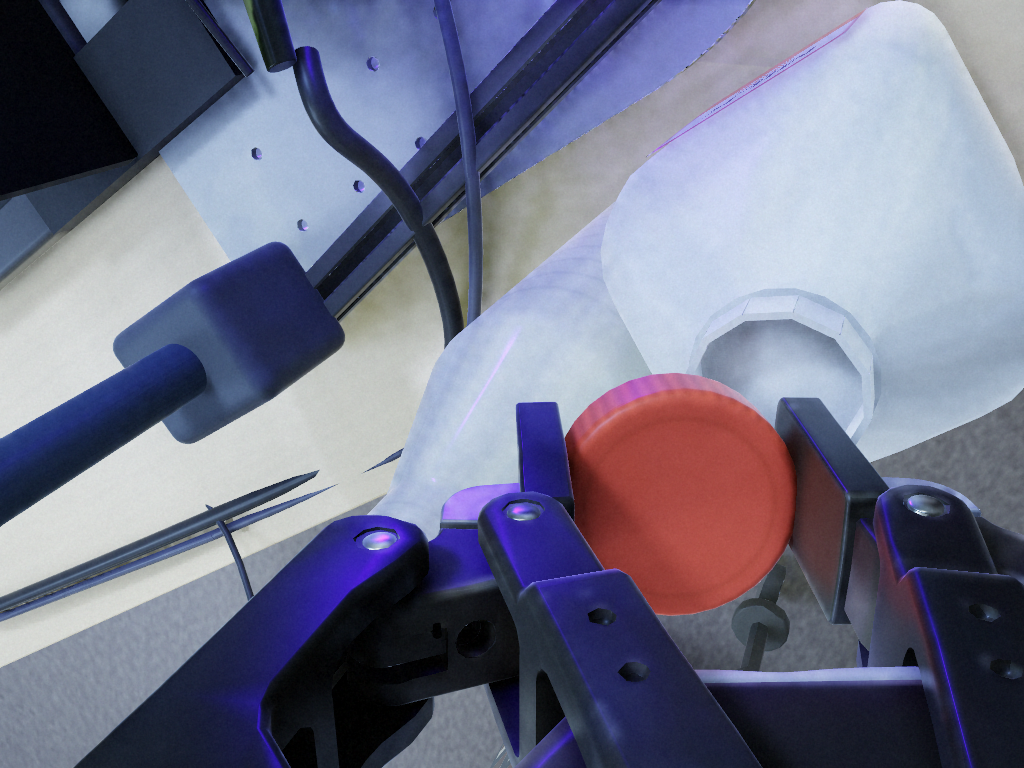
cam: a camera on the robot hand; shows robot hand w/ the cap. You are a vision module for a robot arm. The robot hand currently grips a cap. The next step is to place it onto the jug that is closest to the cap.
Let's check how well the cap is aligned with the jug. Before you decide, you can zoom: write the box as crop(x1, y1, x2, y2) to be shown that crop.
crop(420, 190, 950, 720)
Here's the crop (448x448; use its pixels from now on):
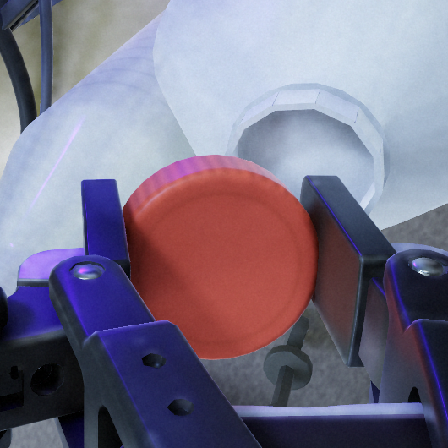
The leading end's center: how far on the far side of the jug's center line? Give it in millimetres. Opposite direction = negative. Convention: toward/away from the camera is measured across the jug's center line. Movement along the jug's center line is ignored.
12
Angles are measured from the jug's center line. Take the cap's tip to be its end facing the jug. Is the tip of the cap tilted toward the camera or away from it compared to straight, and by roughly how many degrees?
Away from the camera, 15°
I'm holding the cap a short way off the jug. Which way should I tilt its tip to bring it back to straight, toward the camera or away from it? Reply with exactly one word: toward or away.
toward
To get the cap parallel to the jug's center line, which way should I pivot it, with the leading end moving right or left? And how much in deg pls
19° right
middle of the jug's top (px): (299, 175)
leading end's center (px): (207, 245)
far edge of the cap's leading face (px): (182, 330)
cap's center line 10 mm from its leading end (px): (216, 264)
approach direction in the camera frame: [0.36, -0.40, 0.84]
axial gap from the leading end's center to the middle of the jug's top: 21 mm
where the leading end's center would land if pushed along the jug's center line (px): (229, 200)
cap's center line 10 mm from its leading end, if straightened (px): (196, 269)
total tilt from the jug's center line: 24°
